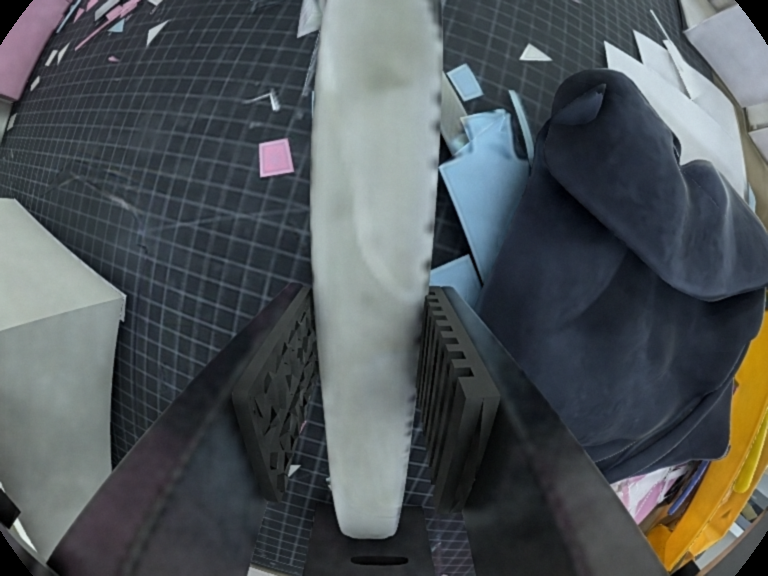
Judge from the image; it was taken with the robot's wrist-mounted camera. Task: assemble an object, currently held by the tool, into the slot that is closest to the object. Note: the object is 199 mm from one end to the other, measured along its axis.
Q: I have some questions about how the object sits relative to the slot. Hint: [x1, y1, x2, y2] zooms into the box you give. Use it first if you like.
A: [200, 296, 480, 576]
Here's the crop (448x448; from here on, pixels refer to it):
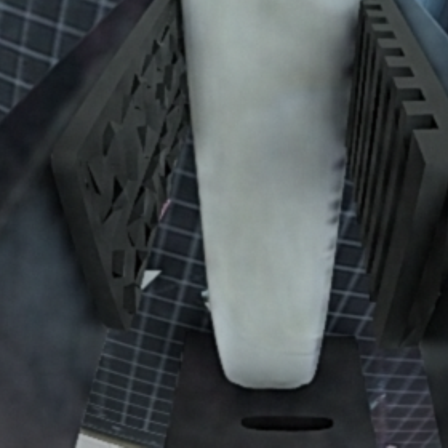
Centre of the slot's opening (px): [287, 423]
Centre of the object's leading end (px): [269, 386]
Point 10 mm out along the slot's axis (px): [289, 405]
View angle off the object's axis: 22°
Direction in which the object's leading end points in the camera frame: [-0.04, 0.92, 0.38]
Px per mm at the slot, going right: 3.6
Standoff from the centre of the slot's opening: 8 mm
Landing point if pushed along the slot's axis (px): [269, 401]
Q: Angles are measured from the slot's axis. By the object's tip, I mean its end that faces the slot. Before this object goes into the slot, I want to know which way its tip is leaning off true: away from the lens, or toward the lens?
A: Away from the lens
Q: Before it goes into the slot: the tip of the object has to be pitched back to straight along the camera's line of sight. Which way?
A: Toward the lens
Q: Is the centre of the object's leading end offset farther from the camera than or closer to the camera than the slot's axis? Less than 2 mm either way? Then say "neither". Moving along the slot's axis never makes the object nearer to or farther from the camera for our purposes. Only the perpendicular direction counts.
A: Farther
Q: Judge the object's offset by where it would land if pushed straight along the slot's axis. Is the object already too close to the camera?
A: No
